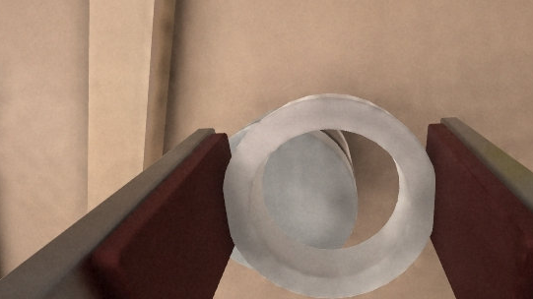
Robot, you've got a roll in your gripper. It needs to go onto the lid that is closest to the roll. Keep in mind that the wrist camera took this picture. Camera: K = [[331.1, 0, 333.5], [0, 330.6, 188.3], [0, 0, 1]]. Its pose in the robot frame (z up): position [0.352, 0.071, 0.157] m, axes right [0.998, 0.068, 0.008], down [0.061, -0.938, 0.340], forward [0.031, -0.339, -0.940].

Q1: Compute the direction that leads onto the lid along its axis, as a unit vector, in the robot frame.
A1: [0.00, 0.00, -1.00]
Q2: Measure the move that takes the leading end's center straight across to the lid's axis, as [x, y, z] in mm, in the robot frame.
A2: [-15.3, -12.8, 0.0]
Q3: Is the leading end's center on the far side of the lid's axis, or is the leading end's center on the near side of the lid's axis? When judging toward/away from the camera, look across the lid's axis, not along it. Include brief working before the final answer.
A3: Leading end at (330, 188), lid at (277, 207)
Gap along the axis ≈ 16.0 mm
Pushed straight on, it lands at (330, 169)
Its miss has a component of 48.1 px to the near side
Scale that way ≈ 3.15 px/mm
Offset = 48.1 / 3.15 = 15.3 mm
Final answer: Near side
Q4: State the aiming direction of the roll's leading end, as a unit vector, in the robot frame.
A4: [0.01, 0.00, -1.00]
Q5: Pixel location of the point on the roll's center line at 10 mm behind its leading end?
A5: (330, 204)
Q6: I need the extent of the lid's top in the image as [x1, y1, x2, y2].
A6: [195, 126, 357, 275]
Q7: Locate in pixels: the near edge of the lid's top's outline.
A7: (293, 128)
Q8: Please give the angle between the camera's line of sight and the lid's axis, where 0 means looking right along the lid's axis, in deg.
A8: 25
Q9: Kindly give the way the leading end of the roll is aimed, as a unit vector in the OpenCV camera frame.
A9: [0.00, -0.34, 0.94]
